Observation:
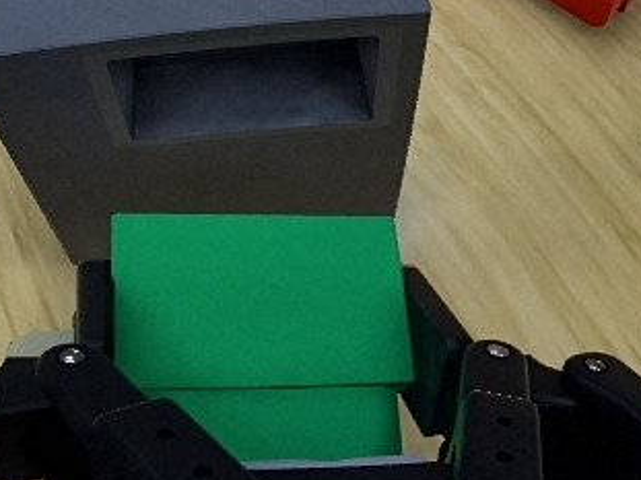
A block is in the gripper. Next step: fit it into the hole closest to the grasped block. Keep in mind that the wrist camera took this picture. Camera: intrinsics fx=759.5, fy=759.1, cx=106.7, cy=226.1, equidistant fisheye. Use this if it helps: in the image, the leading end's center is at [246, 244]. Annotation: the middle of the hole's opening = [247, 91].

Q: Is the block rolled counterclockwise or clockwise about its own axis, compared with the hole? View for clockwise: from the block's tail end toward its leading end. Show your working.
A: Across its leading end, its midline runs from [111, 243] to [373, 245]
Matched to the hole, that would run from [114, 255] to [380, 232]
So it's rolled about 13° clockwise
Answer: Clockwise

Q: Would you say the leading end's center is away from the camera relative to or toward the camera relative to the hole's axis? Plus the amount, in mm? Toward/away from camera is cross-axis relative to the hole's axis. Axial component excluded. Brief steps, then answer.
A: Leading end at [246, 244], hole at [247, 91]
Gap along the axis ≈ 37.0 mm
Pushed straight in, it lands at [238, 117]
Its miss has a component of 25.9 px away from the camera
Scale that way ≈ 2.45 px/mm
Offset = 25.9 / 2.45 = 10.6 mm
Answer: 10.6 mm away

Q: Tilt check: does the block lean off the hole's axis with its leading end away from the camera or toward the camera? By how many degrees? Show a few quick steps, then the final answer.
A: If it were straight, the block would be seen about 62° from end-on
It's seen about 66° from end-on
Its tail end leans 66 - 62 = 4° away from the camera, so its leading end points toward the camera
Answer: 4° toward
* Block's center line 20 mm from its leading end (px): [252, 326]
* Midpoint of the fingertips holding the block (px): [248, 296]
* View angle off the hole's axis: 51°
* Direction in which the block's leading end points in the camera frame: [0.01, -0.90, 0.43]
